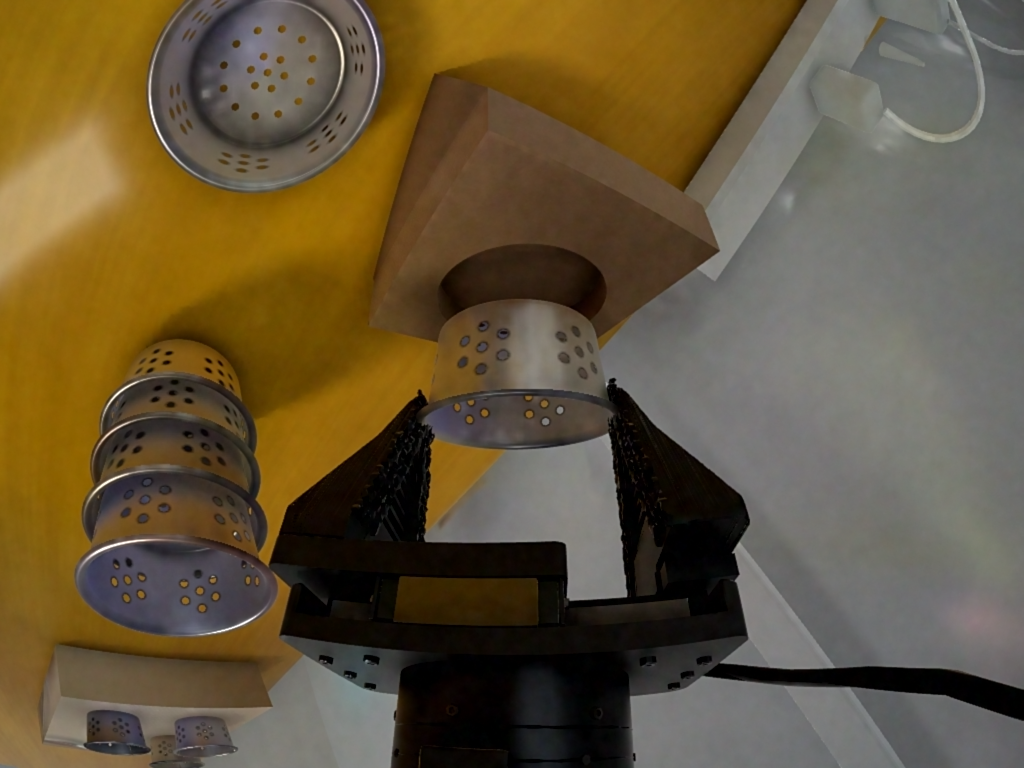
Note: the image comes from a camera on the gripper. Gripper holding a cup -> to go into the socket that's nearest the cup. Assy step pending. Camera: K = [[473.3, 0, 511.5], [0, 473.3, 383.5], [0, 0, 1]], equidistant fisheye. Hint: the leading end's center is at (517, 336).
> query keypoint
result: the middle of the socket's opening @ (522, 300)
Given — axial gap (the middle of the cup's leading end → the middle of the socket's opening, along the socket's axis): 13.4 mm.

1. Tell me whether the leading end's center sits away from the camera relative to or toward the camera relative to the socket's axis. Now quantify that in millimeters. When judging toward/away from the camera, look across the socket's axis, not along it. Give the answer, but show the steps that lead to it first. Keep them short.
Leading end at (517, 336), socket at (522, 300)
Gap along the axis ≈ 13.4 mm
Pushed straight in, it lands at (515, 307)
Its miss has a component of 6.5 px away from the camera
Scale that way ≈ 1.44 px/mm
Offset = 6.5 / 1.44 = 4.5 mm
=> Away, 4.5 mm

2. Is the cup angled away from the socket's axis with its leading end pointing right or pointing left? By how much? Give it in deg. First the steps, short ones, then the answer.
Leading end at (517, 336)
30 mm back along its center line: (518, 411)
If it were straight, that would be at (521, 408)
The difference has a component of 2.6 px left
At about 2.79 px/mm, that's 2.6 / 2.79 = 0.9 mm
Its tail end leans asin(0.9 / 30) = 2° that way, so its leading end points right
=> Right, 2°

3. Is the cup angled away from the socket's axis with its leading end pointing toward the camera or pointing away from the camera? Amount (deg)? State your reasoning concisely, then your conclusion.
If it were straight, the cup would be seen about 59° from end-on
It's seen about 64° from end-on
Its tail end leans 64 - 59 = 5° away from the camera, so its leading end points toward the camera
=> Toward, 5°
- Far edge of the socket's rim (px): (524, 342)
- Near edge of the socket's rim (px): (519, 243)
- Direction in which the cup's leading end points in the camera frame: [-0.02, -0.94, 0.35]
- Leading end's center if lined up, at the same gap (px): (524, 329)
